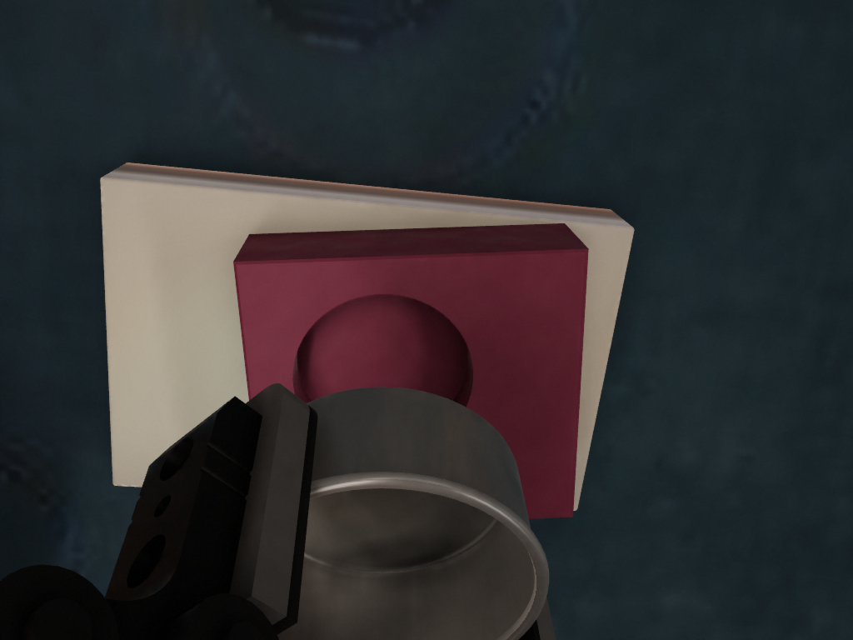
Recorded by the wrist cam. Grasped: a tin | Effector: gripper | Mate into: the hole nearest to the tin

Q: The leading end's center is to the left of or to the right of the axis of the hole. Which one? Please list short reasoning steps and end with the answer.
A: Leading end at (383, 486), hole at (383, 379)
Gap along the axis ≈ 78.3 mm
Pushed straight in, it lands at (380, 322)
Its miss has a component of 2.3 px to the left
Scale that way ≈ 3.7 px/mm
Offset = 2.3 / 3.7 = 0.6 mm
Final answer: left
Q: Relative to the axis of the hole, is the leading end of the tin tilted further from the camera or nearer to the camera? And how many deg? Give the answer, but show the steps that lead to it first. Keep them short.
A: If it were straight, the tin would be seen about 33° from end-on
It's seen about 48° from end-on
Its rear end leans 48 - 33 = 15° further from the camera, so its leading end points nearer to the camera
Final answer: nearer, 15 degrees
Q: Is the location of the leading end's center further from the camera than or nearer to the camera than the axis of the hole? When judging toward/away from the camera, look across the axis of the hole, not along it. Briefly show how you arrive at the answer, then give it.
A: Leading end at (383, 486), hole at (383, 379)
Gap along the axis ≈ 78.3 mm
Pushed straight in, it lands at (380, 322)
Its miss has a component of 56.7 px nearer to the camera
Scale that way ≈ 3.4 px/mm
Offset = 56.7 / 3.4 = 16.7 mm
Final answer: nearer
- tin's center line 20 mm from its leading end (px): (381, 586)
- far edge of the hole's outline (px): (385, 457)
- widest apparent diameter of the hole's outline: 180 px
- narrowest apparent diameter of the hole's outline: 163 px
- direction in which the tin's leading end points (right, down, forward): [-0.03, -0.58, 0.81]
